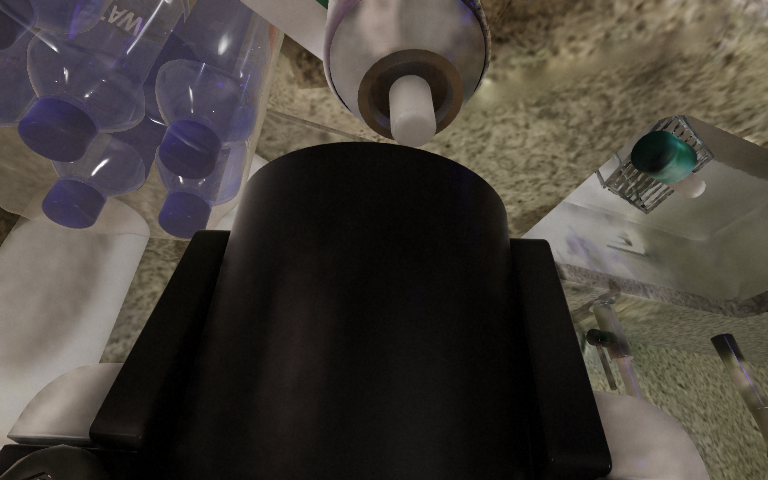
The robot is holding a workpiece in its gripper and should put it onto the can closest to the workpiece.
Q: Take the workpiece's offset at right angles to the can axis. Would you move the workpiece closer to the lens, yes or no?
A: No

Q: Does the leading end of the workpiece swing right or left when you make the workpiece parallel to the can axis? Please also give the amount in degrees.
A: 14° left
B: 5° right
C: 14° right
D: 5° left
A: D

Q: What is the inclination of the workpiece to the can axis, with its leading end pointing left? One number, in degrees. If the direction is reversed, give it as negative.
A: -5

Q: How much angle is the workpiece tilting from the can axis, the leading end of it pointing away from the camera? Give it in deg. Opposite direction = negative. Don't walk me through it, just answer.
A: -7

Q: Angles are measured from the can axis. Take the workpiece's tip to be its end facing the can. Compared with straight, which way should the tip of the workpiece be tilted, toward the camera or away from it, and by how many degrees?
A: Away from the camera, 7°

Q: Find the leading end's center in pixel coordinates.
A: (373, 230)

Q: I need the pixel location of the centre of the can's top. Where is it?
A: (413, 132)

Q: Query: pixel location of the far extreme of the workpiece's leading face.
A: (383, 282)

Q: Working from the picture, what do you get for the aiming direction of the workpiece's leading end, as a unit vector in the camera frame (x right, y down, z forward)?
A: [0.06, -0.87, 0.48]

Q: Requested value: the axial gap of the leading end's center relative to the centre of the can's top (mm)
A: 36.1

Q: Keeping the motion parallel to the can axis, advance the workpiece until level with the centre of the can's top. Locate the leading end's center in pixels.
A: (372, 117)
